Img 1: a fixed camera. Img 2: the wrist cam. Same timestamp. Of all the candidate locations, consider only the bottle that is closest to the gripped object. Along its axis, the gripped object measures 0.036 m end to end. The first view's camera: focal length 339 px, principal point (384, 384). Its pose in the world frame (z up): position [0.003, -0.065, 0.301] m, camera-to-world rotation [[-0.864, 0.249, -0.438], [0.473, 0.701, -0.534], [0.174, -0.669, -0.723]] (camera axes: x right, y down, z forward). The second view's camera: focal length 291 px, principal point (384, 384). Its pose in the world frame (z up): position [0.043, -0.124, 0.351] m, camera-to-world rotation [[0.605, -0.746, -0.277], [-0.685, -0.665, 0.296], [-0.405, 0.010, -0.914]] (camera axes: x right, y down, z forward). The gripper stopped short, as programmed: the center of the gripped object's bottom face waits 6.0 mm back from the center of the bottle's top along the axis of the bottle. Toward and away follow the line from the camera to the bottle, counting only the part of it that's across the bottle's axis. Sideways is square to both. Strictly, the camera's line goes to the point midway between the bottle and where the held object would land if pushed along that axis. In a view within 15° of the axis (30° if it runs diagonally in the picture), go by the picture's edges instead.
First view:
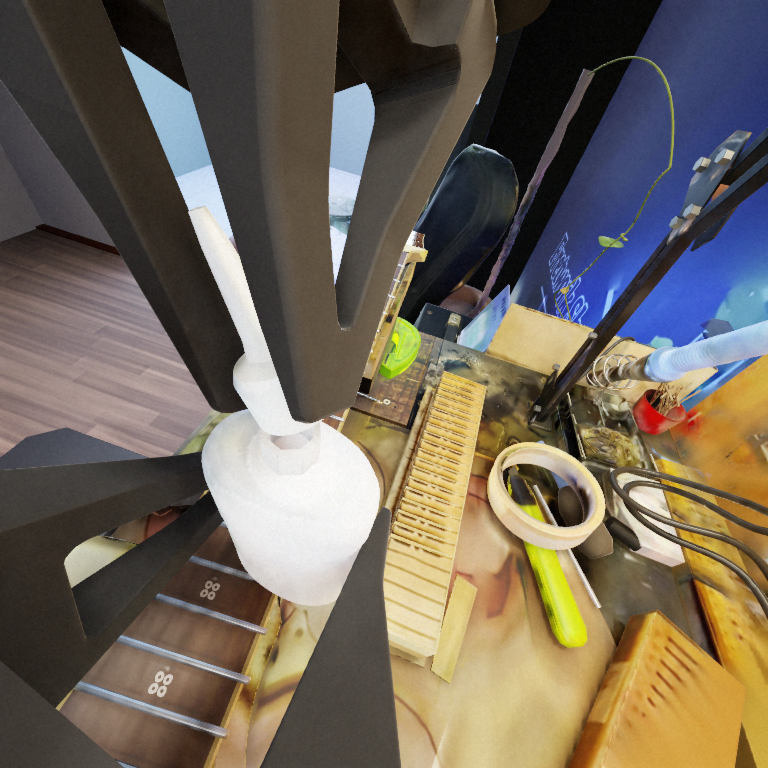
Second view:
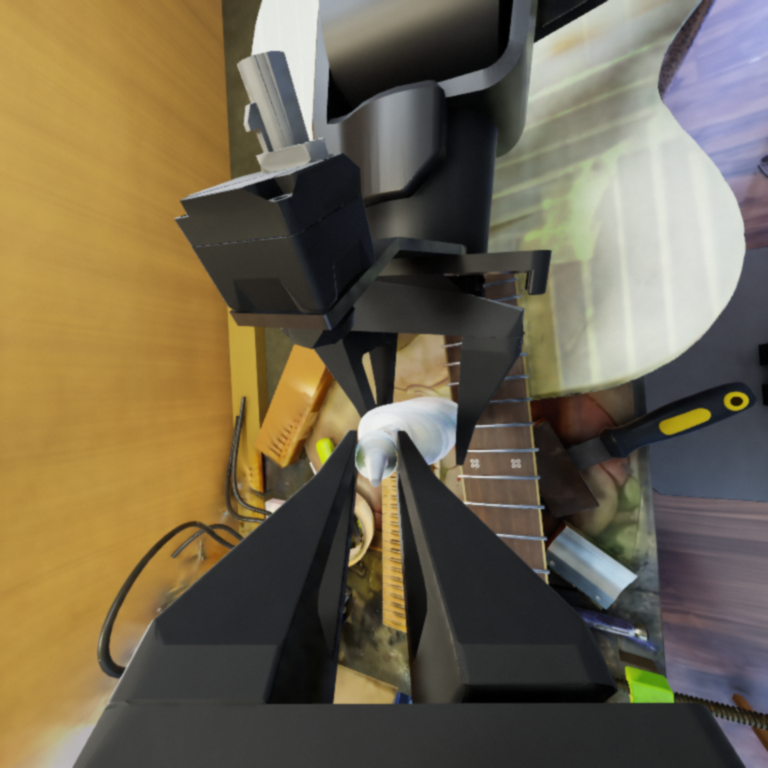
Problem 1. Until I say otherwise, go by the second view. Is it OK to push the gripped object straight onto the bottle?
No. Tilt the gripped object's back end 11.6° toward the top of the picture and 21.7° away from the viewer, pivoting on its leading end. Move the gripped object 2.1 mm toward the top of the picture and 1.5 mm toward the viewer. Then guide it straight on.

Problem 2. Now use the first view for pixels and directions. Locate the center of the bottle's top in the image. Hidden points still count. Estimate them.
(291, 430)

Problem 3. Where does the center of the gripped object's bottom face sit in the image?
(298, 403)

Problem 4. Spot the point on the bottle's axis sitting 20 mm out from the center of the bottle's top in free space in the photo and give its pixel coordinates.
(288, 359)

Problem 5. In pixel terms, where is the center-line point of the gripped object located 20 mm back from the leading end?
(251, 312)

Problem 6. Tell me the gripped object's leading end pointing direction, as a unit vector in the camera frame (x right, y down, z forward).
[0.22, 0.76, 0.61]

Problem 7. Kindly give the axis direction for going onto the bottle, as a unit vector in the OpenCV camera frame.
[-0.17, 0.67, 0.72]

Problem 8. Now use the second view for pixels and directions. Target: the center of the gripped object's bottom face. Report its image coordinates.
(376, 450)

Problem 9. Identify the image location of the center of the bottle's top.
(383, 441)

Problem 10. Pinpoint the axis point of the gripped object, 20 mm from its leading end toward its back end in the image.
(376, 466)

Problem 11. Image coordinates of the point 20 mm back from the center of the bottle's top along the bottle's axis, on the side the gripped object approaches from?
(360, 452)

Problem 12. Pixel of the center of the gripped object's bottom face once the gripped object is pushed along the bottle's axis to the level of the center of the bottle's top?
(383, 447)

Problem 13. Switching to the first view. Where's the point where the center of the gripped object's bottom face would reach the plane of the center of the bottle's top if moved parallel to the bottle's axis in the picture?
(298, 421)

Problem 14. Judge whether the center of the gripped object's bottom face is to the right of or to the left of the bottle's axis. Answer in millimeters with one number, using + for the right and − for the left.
1.6

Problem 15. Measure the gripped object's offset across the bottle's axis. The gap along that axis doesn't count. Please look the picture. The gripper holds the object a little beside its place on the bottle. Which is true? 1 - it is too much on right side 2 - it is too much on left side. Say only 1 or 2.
1
